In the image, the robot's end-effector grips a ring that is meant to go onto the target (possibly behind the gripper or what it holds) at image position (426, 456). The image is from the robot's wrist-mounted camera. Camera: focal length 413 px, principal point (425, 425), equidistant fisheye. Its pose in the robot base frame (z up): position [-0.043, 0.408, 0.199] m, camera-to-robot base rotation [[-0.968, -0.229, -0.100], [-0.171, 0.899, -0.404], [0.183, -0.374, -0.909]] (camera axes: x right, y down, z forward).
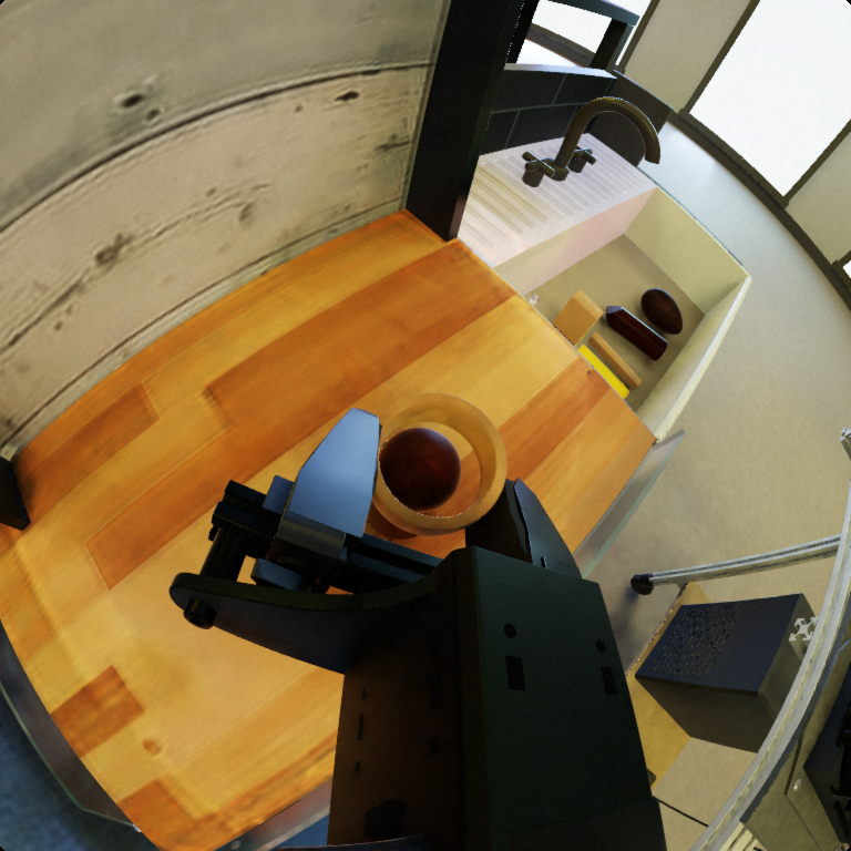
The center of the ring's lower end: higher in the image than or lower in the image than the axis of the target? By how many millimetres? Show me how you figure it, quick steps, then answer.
Bottom at (429, 471), target at (426, 456)
Gap along the axis ≈ 3.0 mm
Pushed straight on, it lands at (427, 474)
Its miss has a component of 17.7 px down in the image
Scale that way ≈ 2.96 px/mm
Offset = 17.7 / 2.96 = 6.0 mm
Answer: 6.0 mm lower

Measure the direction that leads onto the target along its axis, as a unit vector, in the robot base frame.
[0.00, 0.00, -1.00]

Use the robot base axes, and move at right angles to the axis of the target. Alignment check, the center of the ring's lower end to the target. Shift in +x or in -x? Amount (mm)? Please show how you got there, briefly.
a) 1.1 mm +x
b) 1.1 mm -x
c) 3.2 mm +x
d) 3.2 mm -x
Move right ≈ -0.1 mm, along [-0.98, -0.17, 0.00]
Move down in the image ≈ -6.0 mm, along [-0.17, 0.98, 0.00]
x: -0.1 × -0.98 + -6.0 × -0.17 = 1.1 mm
Answer: a

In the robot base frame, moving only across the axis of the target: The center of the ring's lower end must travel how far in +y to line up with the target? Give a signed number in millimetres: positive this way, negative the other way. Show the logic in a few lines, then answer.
Move right ≈ -0.1 mm, along [-0.98, -0.17, 0.00]
Move down in the image ≈ -6.0 mm, along [-0.17, 0.98, 0.00]
y: -0.1 × -0.17 + -6.0 × 0.98 = -5.9 mm
Answer: -5.9

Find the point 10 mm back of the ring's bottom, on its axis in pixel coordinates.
(435, 462)

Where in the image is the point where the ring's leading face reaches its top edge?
(429, 411)

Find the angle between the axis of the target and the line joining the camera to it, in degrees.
21

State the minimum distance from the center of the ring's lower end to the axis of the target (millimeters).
6.0
